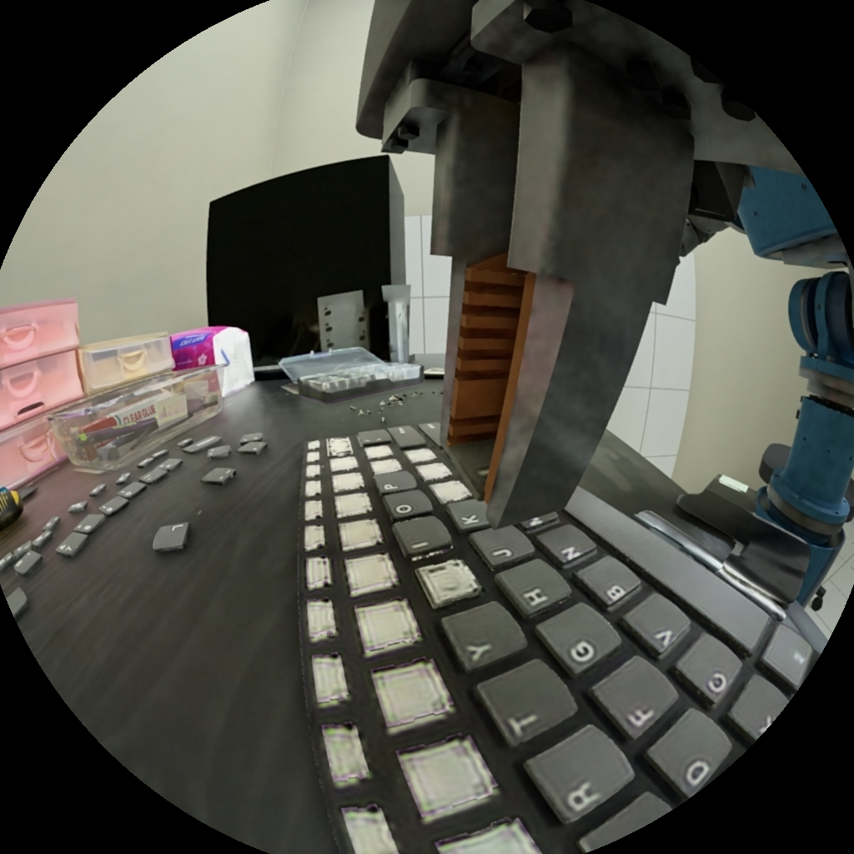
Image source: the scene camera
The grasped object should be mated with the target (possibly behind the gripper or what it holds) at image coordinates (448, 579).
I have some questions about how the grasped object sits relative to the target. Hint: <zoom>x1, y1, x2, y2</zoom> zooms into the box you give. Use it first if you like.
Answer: <zoom>370, 410, 610, 650</zoom>
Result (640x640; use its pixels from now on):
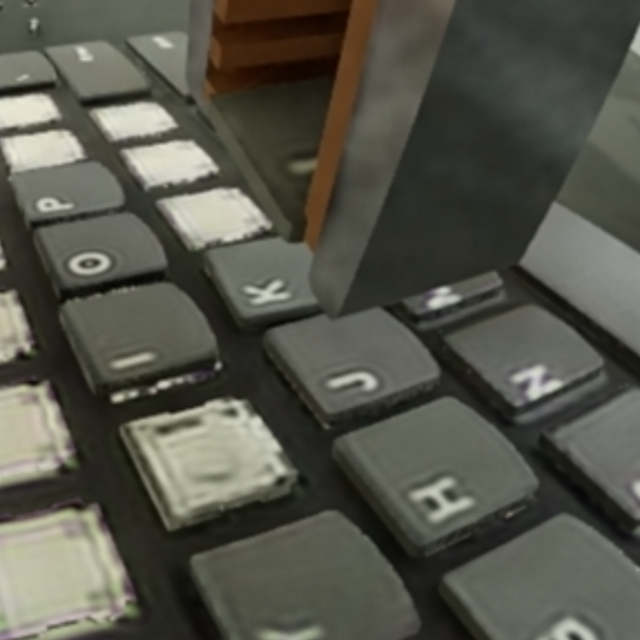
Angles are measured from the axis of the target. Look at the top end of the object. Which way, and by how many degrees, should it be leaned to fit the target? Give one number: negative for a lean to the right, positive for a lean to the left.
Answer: +6°
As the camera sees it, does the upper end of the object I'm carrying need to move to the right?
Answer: No
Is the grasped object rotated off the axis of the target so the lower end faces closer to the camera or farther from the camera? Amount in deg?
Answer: Farther, 13°
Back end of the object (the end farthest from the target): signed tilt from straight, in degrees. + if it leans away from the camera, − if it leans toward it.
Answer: -13°
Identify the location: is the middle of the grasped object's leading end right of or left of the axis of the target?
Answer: Right
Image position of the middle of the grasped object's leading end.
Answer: (334, 153)
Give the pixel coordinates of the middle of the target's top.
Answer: (208, 453)
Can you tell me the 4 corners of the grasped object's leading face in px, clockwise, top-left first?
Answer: (203, 110), (370, 82), (471, 198), (286, 246)
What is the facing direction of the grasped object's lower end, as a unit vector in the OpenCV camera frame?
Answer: [-0.05, 0.84, 0.54]
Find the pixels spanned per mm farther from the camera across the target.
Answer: 7.3
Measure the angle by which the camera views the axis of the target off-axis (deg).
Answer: 44°
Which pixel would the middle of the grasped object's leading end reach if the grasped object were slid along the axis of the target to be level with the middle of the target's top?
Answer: (305, 461)
